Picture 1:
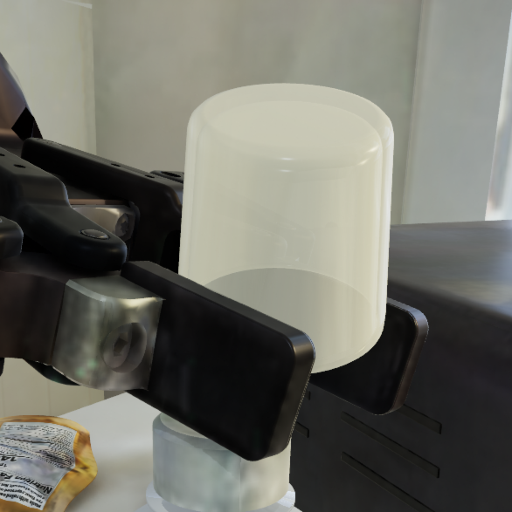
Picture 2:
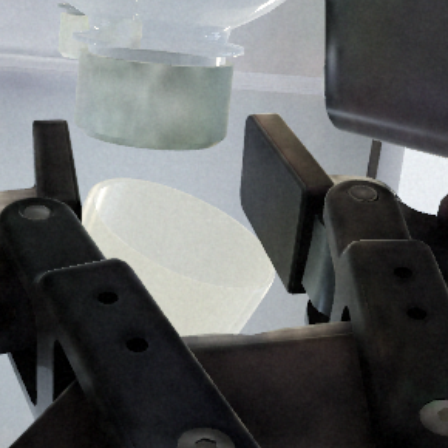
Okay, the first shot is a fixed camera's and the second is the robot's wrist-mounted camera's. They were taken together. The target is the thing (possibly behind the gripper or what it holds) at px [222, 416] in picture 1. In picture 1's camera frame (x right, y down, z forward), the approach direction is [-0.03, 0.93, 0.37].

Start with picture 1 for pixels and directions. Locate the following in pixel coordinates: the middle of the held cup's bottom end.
(280, 316)

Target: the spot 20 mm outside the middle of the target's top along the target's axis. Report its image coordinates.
(224, 315)

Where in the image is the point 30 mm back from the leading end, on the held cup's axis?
(288, 163)

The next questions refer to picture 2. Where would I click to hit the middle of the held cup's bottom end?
(184, 229)

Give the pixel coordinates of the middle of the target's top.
(149, 135)

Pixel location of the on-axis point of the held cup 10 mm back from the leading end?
(163, 272)

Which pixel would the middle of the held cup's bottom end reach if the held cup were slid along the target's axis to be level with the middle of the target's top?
(195, 131)

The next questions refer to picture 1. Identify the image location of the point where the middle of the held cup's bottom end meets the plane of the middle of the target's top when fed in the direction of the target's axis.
(275, 410)

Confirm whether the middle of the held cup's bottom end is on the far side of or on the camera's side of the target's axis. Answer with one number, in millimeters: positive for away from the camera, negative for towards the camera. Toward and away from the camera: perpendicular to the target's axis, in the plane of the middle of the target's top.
4.5

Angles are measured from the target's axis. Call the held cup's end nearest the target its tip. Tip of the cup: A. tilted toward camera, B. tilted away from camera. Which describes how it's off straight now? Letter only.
B

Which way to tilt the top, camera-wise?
Away from the camera.

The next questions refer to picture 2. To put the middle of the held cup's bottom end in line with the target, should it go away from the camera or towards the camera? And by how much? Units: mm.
Towards, 8.0 mm

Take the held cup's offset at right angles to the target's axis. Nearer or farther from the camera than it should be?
farther

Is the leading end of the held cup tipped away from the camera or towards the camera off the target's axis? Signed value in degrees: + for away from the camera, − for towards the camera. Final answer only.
-7.3
